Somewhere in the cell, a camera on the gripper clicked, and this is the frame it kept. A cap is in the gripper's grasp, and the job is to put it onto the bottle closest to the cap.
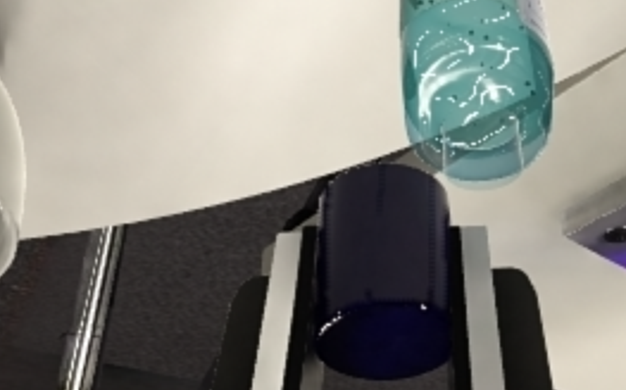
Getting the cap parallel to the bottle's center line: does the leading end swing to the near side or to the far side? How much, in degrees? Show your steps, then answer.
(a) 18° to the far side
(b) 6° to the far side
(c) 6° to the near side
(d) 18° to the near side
Leading end at [384, 204]
20 mm back along its center line: [386, 307]
If it were straight, that would be at [384, 314]
The difference has a component of 6.3 px to the near side
At about 2.84 px/mm, that's 6.3 / 2.84 = 2.2 mm
Its back end leans asin(2.2 / 20) = 6° that way, so its leading end points to the far side
Final answer: c

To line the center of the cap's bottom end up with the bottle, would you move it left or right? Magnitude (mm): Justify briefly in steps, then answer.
Leading end at [384, 204], bottle at [478, 126]
Gap along the axis ≈ 22.0 mm
Pushed straight on, it lands at [383, 102]
Its miss has a component of 93.2 px left
Scale that way ≈ 5.18 px/mm
Offset = 93.2 / 5.18 = 18.0 mm
Final answer: 18.0 mm right

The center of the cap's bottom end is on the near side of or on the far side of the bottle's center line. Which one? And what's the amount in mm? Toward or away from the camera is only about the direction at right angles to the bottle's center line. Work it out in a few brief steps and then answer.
Leading end at [384, 204], bottle at [478, 126]
Gap along the axis ≈ 22.0 mm
Pushed straight on, it lands at [383, 102]
Its miss has a component of 28.8 px to the near side
Scale that way ≈ 3.11 px/mm
Offset = 28.8 / 3.11 = 9.3 mm
Final answer: 9.3 mm to the near side

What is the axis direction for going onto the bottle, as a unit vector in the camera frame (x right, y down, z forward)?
[-0.04, -0.73, 0.68]

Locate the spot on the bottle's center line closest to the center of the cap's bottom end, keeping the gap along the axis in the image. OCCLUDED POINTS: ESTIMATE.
[487, 226]
